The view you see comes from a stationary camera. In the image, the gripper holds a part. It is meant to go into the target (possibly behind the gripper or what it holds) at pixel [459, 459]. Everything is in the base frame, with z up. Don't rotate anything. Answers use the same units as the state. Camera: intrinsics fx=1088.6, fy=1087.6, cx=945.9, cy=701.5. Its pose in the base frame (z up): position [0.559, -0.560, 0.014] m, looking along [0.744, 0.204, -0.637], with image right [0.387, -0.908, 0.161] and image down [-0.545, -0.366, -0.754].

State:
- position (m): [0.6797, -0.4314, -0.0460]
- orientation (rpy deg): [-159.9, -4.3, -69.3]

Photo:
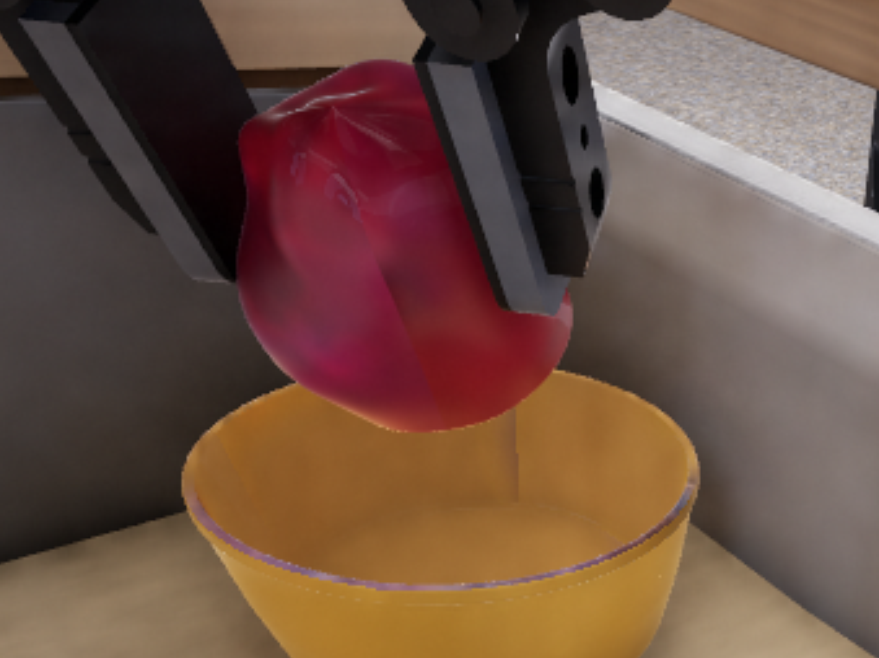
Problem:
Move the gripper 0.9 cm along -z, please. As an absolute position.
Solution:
[0.6797, -0.4314, -0.0550]
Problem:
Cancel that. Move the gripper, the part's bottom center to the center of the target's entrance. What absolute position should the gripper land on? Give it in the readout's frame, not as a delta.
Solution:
[0.6810, -0.4315, -0.0720]
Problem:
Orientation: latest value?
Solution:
[-159.9, -4.3, -69.3]
